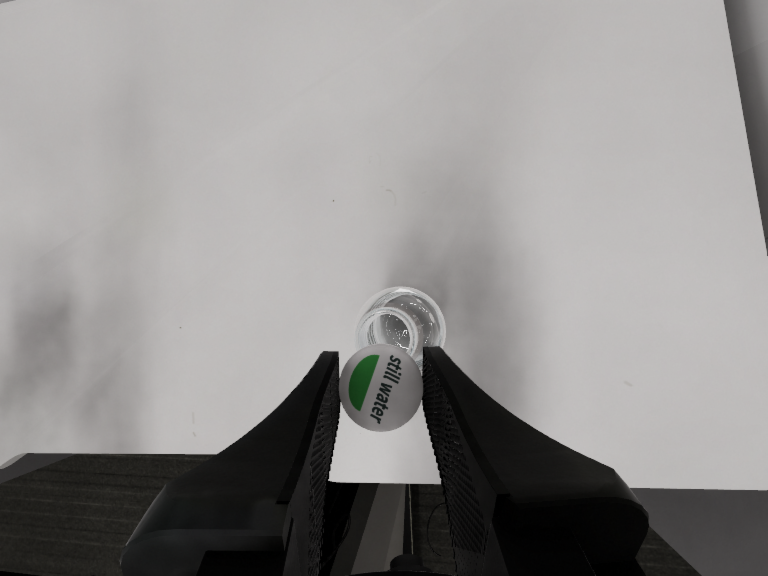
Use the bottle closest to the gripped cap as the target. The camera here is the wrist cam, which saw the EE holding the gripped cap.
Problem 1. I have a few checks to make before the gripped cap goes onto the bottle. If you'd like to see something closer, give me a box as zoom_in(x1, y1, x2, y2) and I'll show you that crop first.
zoom_in(230, 260, 500, 530)
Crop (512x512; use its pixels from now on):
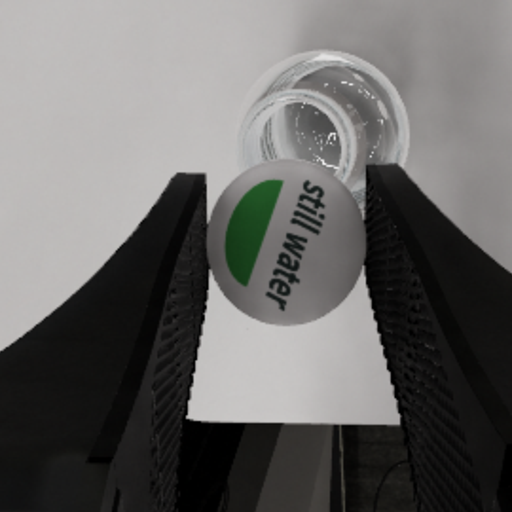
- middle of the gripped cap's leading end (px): (286, 234)
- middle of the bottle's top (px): (292, 149)
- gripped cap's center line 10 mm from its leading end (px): (286, 239)
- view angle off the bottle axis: 9 degrees
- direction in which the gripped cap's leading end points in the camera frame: [-0.01, 0.18, 0.98]
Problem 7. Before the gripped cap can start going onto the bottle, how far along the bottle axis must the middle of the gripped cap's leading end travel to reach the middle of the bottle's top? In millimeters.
Unclear from nearly end-on: roughly 2 to 17 mm. A look from the side would help.
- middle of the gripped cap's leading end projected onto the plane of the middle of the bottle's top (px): (291, 228)
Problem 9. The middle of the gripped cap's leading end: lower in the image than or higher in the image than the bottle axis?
lower
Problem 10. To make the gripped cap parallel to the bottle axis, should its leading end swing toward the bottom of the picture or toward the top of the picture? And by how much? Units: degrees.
5 degrees up
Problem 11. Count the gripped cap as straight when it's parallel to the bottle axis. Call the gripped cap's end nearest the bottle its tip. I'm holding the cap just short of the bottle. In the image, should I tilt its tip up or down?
Up
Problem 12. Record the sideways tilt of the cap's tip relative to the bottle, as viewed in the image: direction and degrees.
Left, 8°
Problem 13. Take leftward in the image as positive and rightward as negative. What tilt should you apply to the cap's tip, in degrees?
-8°
